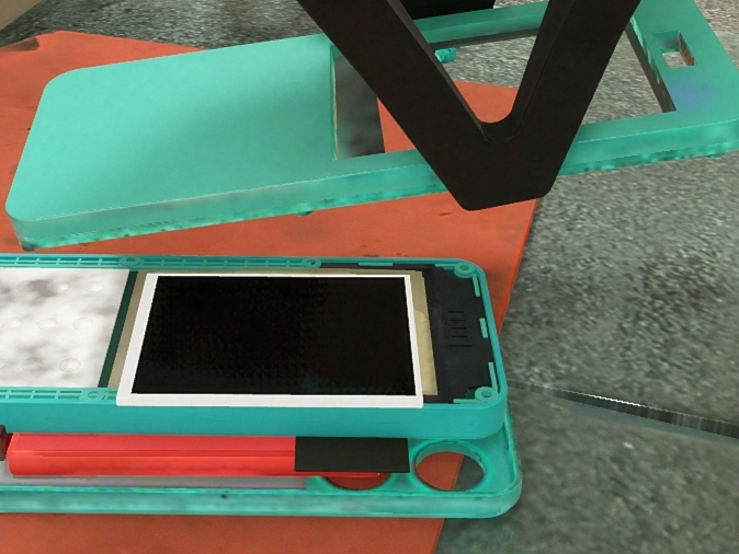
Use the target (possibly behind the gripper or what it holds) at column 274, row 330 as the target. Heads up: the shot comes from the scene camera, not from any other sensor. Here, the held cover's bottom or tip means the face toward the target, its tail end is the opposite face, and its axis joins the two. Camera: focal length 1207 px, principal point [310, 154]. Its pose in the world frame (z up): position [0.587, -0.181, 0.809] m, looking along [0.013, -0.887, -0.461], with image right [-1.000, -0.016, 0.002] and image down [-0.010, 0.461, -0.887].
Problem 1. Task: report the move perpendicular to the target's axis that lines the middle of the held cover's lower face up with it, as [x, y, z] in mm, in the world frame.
[16.0, 10.8, 0.0]
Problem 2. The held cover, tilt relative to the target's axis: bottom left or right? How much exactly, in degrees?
9° right
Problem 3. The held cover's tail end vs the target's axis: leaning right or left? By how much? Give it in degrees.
9° left
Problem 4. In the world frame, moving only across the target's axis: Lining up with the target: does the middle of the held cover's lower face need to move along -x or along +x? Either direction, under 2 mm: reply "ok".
+x
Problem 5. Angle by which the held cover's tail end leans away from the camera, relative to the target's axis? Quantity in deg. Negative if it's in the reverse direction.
-6
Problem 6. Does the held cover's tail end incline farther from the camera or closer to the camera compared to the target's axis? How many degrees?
6° closer
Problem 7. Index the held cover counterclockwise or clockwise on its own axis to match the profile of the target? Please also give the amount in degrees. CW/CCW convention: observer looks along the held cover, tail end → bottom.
2° clockwise
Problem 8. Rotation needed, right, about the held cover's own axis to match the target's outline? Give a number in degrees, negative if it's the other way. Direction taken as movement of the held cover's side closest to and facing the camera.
-2
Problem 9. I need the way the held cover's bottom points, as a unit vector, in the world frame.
[-0.16, -0.10, -0.98]
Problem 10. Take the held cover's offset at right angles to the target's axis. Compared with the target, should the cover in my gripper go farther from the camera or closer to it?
It should go closer to the camera.
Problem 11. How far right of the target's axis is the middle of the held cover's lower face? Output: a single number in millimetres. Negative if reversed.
16
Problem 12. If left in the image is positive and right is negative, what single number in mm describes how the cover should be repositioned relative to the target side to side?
+16 mm
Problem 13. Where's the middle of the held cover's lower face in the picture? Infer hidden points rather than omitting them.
[361, 132]
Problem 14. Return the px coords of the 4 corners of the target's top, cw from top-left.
[145, 270], [411, 273], [424, 401], [113, 397]
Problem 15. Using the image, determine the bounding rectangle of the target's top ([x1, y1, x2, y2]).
[113, 270, 424, 401]
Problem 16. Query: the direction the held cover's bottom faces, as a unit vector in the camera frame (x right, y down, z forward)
[0.16, 0.83, 0.54]
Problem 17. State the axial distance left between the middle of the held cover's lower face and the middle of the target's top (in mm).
37
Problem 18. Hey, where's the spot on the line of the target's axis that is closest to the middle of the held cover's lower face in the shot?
[271, 158]
